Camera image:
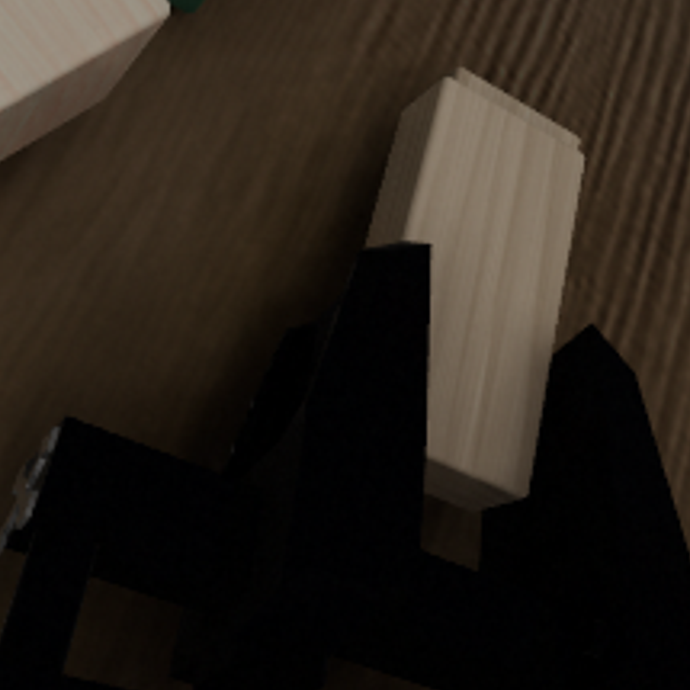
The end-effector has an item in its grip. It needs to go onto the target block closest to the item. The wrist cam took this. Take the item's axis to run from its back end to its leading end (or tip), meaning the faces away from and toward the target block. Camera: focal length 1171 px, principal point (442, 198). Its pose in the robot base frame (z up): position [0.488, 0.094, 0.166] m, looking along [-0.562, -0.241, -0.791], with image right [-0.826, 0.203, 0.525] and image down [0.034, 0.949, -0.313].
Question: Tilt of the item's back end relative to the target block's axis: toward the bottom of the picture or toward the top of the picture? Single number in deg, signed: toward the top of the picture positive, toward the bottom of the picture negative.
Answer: 1.8

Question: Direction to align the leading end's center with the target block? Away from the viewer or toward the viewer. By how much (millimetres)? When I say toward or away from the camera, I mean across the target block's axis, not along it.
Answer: 18.5 mm away

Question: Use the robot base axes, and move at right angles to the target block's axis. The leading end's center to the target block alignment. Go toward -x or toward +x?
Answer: -x

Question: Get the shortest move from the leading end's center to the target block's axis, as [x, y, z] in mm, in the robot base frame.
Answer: [-16.2, -10.4, 0.0]

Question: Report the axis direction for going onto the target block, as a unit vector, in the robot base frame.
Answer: [0.00, 0.00, -1.00]

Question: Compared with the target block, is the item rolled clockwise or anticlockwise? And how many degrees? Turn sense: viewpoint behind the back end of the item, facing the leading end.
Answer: 0.9° anticlockwise

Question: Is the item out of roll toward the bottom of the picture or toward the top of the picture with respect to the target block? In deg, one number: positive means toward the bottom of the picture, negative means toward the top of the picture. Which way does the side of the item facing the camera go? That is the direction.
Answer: 0.9

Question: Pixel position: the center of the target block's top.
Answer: (488, 238)

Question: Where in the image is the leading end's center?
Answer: (434, 300)

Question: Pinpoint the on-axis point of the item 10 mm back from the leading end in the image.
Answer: (471, 281)

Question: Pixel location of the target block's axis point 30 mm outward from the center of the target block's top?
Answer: (603, 179)

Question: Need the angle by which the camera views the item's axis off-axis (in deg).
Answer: 37.0

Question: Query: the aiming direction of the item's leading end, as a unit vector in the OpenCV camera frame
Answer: [-0.54, 0.35, 0.77]

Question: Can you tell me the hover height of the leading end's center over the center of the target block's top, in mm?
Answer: 4.6

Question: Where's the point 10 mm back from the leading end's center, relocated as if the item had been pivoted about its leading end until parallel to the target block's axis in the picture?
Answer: (470, 284)

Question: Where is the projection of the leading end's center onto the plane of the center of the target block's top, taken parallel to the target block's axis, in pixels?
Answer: (419, 308)
